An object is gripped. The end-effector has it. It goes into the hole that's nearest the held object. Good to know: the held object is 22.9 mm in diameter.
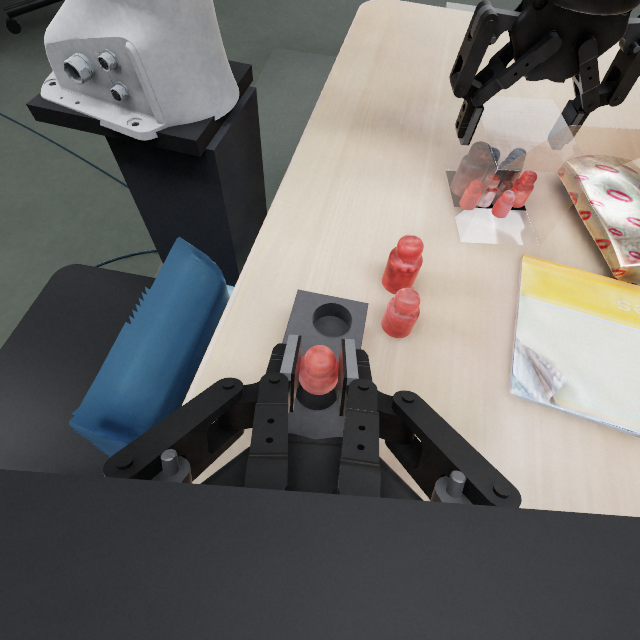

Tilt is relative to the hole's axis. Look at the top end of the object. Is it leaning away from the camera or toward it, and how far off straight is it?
Toward the camera, 5 degrees

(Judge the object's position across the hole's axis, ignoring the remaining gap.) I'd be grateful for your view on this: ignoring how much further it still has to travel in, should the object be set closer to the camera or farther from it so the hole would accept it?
farther

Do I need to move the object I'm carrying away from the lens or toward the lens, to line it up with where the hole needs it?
I need to move it away from the lens.
